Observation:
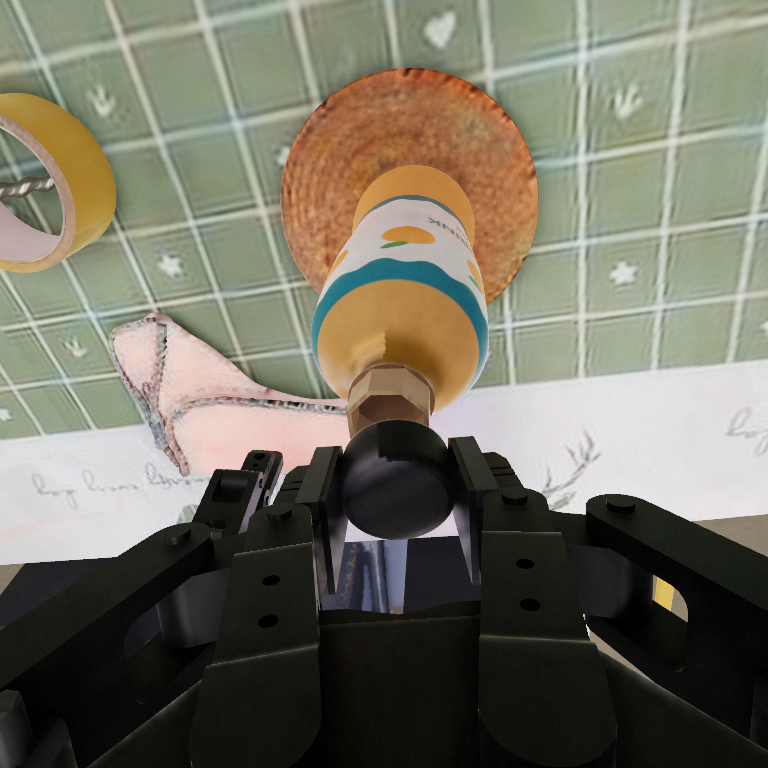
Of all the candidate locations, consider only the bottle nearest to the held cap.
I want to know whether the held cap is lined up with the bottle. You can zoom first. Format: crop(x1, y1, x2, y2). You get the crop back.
crop(290, 340, 470, 520)
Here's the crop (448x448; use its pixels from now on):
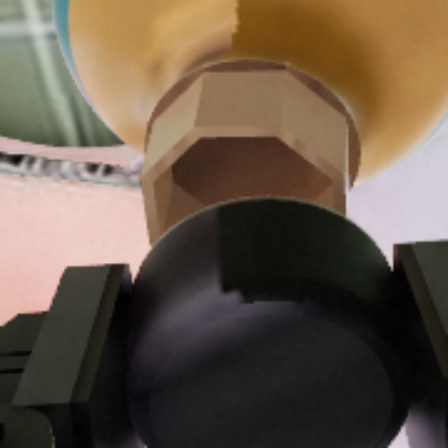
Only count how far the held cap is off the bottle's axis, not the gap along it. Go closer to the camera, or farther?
Closer.
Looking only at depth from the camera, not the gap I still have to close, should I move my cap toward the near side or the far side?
Toward the near side.
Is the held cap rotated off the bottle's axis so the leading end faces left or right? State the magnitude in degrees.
left, 6 deg
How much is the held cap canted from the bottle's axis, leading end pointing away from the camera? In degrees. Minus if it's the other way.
2
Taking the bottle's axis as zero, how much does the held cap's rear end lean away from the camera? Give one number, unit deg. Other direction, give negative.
-2
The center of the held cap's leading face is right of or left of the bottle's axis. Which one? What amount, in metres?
right, 0.0033 m
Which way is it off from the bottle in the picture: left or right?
Right
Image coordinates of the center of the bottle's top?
(243, 211)
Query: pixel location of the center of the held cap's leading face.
(262, 295)
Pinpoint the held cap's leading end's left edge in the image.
(132, 288)
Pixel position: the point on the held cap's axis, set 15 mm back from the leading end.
(269, 388)
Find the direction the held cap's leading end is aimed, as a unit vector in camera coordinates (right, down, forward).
[-0.03, -0.52, 0.85]
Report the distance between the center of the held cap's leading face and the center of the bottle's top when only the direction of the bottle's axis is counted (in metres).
0.0054 m
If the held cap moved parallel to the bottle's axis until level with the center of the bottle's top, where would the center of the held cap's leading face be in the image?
(266, 264)
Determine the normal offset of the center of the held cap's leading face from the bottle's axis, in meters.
0.0080 m
